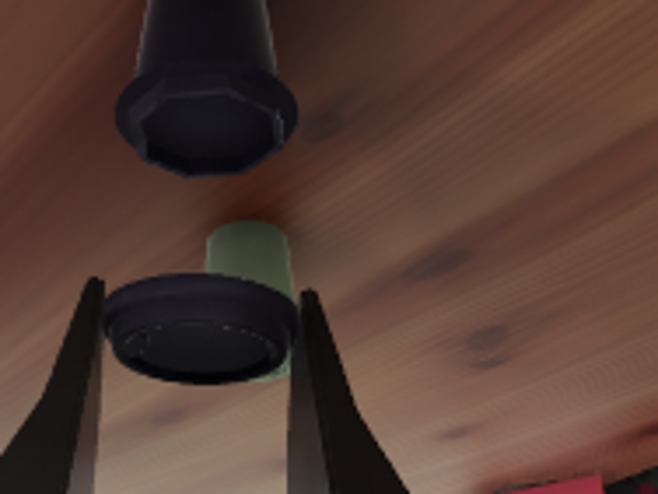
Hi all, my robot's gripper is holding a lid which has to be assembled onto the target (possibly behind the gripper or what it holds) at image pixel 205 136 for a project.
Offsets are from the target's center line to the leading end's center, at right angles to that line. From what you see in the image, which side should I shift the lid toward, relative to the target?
The right
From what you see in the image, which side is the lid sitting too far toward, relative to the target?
The left
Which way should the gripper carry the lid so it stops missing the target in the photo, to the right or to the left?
It should carry it to the right.
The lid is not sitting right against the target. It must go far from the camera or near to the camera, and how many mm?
Near to the camera, by 7 mm.
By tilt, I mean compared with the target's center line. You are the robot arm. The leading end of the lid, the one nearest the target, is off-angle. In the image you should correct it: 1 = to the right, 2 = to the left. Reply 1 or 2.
2
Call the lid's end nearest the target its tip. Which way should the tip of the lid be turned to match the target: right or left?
Left
